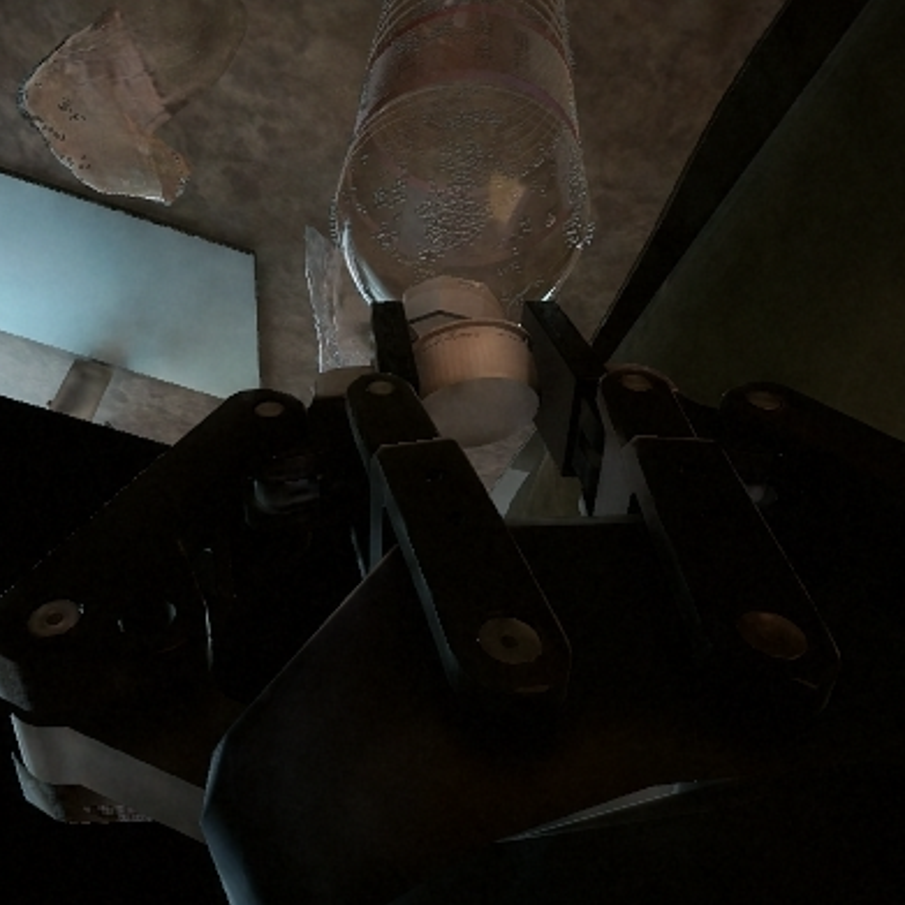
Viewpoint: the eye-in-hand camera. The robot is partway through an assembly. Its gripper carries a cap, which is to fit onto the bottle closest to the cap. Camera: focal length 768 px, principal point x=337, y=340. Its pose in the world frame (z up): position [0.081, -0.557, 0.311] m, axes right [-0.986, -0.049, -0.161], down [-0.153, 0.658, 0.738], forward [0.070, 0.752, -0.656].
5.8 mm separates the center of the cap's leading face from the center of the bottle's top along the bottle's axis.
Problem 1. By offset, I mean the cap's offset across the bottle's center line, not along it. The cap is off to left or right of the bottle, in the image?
Right
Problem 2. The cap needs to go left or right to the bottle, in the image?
Left
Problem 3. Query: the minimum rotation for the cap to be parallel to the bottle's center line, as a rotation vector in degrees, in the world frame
[2, 14, 0]
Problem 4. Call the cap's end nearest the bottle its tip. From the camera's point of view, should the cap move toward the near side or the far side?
Toward the far side.
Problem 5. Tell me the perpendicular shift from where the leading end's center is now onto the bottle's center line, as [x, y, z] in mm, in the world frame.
[4.1, 3.3, 0.0]
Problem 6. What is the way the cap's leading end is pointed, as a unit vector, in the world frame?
[0.25, -0.04, -0.97]
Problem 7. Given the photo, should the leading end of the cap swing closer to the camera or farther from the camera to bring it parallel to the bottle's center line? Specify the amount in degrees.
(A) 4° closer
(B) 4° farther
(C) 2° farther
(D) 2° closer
B
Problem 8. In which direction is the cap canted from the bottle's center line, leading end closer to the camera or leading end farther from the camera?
closer
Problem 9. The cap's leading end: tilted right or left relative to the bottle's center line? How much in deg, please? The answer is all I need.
14° left
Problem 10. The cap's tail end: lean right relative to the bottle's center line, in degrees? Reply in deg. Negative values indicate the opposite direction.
14
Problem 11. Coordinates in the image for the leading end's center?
x=464, y=361
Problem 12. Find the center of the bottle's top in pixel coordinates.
x=445, y=348
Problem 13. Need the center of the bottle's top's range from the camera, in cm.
17.4 cm
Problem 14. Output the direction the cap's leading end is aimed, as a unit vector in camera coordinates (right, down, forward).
[-0.09, -0.78, 0.62]
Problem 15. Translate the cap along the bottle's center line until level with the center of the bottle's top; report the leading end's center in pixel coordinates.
x=465, y=341
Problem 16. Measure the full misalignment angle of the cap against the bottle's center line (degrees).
15
